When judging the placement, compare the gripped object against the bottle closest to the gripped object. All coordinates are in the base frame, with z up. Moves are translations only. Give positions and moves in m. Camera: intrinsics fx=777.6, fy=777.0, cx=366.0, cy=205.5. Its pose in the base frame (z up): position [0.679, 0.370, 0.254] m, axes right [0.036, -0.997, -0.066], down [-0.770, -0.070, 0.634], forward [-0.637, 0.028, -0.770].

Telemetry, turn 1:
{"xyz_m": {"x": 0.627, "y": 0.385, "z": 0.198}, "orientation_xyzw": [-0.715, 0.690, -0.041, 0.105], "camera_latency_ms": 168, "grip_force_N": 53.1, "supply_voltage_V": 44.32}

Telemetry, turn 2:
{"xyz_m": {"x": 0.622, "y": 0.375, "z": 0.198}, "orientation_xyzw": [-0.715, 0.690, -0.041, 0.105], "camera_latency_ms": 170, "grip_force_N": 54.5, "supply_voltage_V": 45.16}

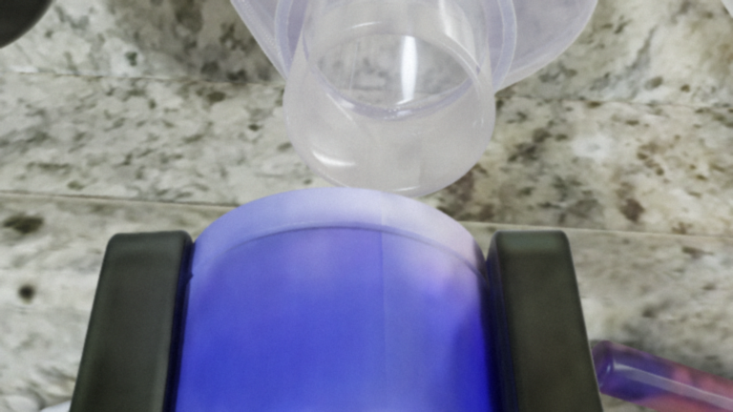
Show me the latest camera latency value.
170 ms
